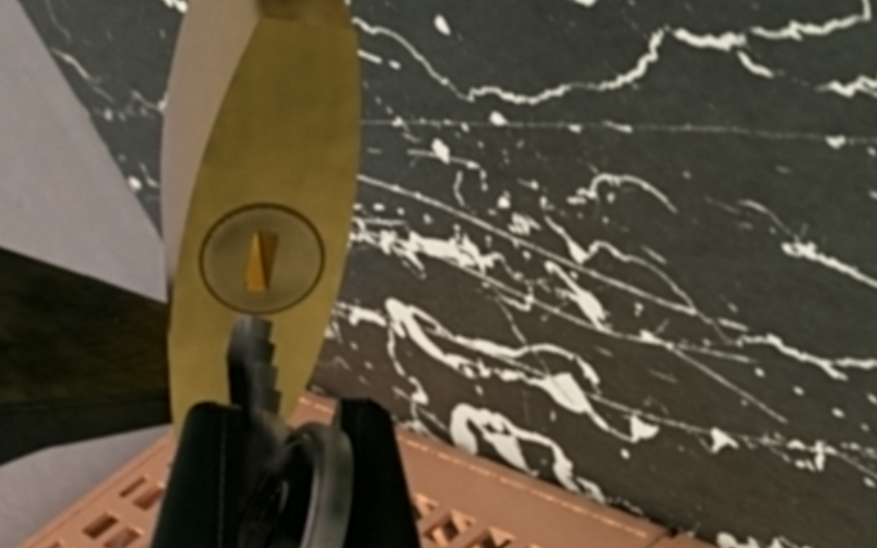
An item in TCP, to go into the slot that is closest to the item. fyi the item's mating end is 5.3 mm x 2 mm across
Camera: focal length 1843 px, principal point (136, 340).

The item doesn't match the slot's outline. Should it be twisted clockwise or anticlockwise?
anticlockwise

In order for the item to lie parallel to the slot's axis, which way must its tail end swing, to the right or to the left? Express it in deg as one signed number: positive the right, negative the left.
0

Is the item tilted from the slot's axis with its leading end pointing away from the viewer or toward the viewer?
away

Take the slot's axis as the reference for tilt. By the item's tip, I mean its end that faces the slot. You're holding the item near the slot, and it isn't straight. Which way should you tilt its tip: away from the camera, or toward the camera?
toward

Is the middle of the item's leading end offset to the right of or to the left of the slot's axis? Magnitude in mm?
left, 2.3 mm

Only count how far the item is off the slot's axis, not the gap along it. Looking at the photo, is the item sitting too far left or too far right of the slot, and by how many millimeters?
Too far left, 2.3 mm

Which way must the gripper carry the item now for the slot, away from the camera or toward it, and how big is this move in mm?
Away from the camera, 10.4 mm.

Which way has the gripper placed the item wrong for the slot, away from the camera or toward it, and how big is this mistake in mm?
Toward the camera, 10.4 mm.
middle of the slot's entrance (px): (262, 261)
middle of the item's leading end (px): (243, 329)
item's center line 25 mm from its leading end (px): (263, 506)
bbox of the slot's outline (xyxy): [244, 230, 280, 291]
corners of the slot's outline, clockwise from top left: (254, 230), (280, 232), (269, 291), (244, 288)
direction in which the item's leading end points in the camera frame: [0.00, -0.46, 0.89]
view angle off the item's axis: 27 deg
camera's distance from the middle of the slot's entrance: 17.3 cm
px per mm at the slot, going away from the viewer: 9.4
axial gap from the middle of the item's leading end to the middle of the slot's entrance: 30.1 mm
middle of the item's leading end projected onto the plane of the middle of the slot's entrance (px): (222, 164)
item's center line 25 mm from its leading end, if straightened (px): (268, 521)
